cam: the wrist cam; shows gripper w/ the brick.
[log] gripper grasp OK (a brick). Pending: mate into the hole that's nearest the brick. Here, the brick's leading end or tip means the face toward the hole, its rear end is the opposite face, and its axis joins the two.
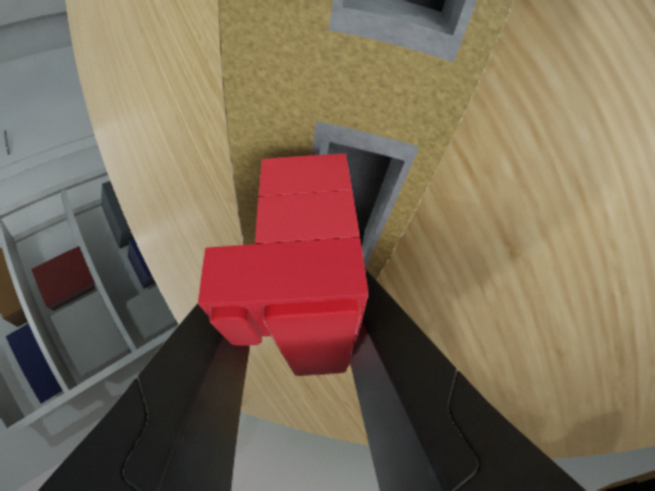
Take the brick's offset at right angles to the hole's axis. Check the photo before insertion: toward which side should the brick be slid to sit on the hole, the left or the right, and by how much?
The right, 8 mm

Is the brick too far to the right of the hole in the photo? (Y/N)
N

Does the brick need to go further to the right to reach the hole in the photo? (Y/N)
Y

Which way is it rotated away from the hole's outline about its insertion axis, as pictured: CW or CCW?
CCW

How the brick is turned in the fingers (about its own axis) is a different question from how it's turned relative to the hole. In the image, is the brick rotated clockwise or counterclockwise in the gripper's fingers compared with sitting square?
counterclockwise

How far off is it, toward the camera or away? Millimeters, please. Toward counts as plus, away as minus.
+3 mm

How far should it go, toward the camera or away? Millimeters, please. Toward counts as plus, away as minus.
-3 mm

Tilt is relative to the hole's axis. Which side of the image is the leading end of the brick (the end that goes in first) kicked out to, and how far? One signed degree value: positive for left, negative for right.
16°
